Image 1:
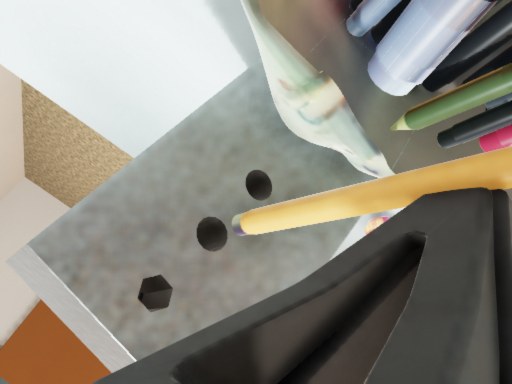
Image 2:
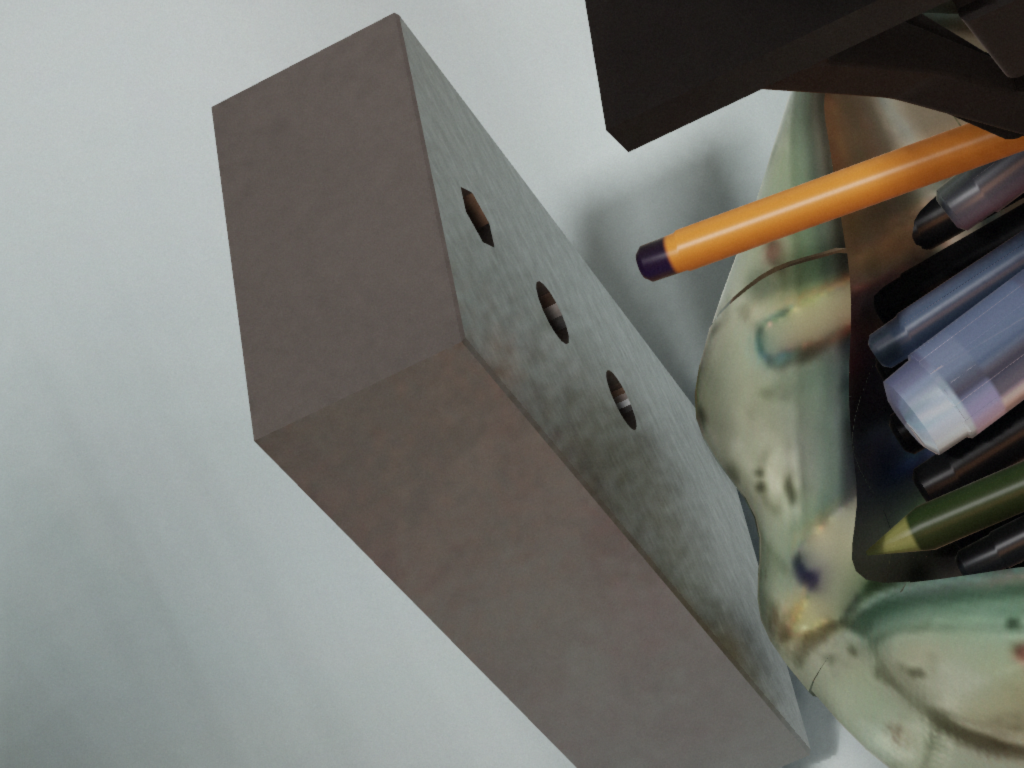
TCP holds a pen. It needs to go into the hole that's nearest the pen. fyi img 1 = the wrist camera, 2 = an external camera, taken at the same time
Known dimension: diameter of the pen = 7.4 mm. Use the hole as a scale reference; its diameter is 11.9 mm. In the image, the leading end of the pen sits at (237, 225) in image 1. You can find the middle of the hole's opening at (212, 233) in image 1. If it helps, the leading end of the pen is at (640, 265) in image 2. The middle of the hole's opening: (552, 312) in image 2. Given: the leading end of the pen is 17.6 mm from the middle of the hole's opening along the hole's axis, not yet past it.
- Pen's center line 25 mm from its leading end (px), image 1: (293, 213)
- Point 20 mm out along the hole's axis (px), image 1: (243, 222)
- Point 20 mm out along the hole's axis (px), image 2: (655, 263)
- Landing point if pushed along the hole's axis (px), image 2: (550, 309)
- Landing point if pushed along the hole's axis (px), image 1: (210, 234)
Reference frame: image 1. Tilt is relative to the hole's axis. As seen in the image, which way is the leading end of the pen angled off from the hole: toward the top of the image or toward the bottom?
top
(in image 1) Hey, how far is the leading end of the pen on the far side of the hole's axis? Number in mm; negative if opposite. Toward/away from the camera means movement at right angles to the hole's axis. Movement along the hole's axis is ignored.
-0.8
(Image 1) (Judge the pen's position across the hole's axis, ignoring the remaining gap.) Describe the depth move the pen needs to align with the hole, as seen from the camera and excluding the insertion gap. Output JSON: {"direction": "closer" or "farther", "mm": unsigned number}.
{"direction": "farther", "mm": 0.8}
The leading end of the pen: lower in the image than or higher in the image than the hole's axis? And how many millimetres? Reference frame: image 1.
0.1 mm lower
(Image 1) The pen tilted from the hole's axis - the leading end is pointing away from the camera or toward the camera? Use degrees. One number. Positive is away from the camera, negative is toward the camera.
-4
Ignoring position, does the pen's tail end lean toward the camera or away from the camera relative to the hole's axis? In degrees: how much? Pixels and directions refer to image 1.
4 deg away
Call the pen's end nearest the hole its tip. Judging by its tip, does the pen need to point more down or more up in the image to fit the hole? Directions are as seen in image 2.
down
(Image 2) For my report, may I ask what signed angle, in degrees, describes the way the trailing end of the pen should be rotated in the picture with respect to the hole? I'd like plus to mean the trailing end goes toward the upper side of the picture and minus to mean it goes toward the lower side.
+5°
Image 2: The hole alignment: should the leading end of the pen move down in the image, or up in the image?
Down
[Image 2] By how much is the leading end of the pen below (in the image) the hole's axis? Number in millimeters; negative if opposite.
-0.7
